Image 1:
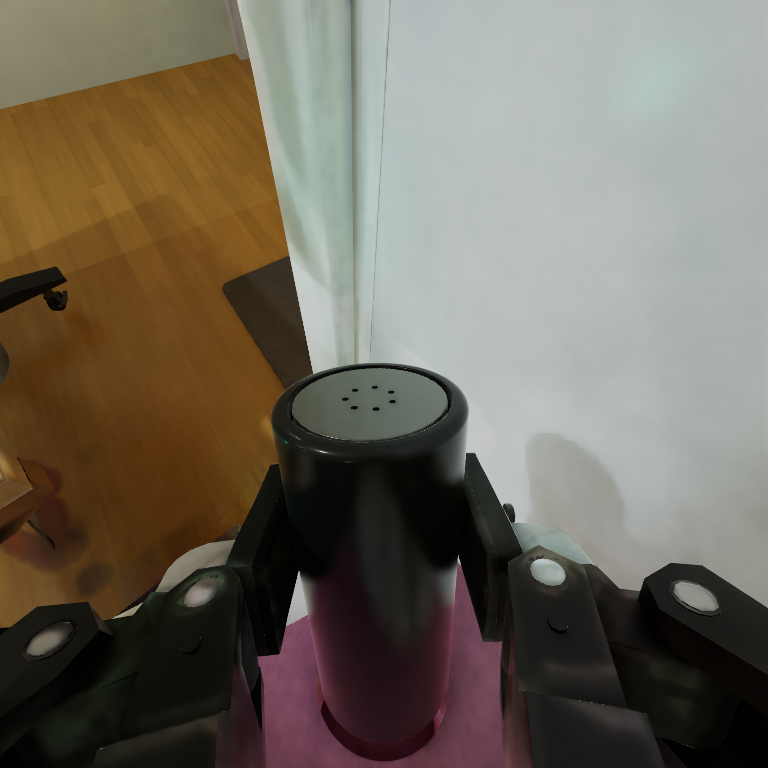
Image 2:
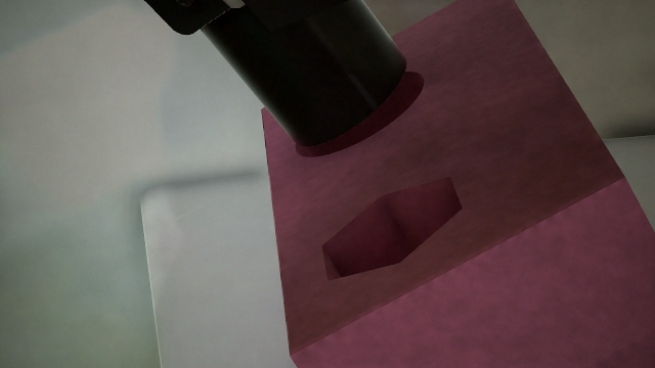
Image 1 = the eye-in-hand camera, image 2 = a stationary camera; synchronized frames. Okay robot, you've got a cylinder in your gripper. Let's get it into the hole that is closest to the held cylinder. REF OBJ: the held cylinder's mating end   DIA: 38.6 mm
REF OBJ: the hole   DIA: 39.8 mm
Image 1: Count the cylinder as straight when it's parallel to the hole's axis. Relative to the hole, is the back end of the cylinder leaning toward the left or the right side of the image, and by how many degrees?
Toward the left side, 6 degrees
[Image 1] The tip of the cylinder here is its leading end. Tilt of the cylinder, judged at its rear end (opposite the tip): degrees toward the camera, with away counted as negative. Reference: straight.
-4°
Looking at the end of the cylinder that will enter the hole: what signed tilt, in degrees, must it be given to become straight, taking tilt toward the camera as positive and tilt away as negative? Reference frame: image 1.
-4°
